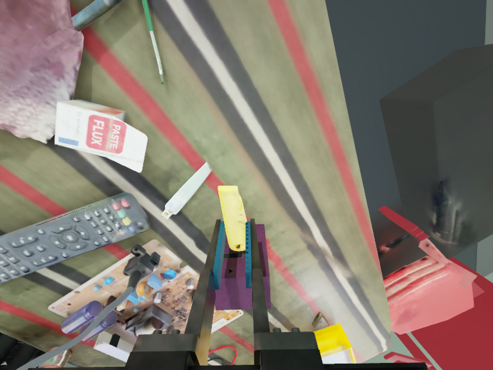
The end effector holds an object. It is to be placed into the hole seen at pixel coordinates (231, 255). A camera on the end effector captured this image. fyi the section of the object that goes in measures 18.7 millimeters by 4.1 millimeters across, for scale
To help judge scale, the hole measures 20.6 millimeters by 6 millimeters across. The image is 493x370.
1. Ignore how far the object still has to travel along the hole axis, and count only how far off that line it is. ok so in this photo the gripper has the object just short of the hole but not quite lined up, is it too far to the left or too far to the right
too far to the right

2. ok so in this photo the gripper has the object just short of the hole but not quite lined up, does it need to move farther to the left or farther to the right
farther to the left

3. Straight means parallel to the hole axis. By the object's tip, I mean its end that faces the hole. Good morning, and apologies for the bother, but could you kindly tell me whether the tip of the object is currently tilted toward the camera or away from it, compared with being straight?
Away

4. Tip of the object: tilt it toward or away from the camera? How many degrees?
Toward, 20°

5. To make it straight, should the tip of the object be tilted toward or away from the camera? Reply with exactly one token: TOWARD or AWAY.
TOWARD

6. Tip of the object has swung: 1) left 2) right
2

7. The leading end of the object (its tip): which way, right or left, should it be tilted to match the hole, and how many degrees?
Left, 2°
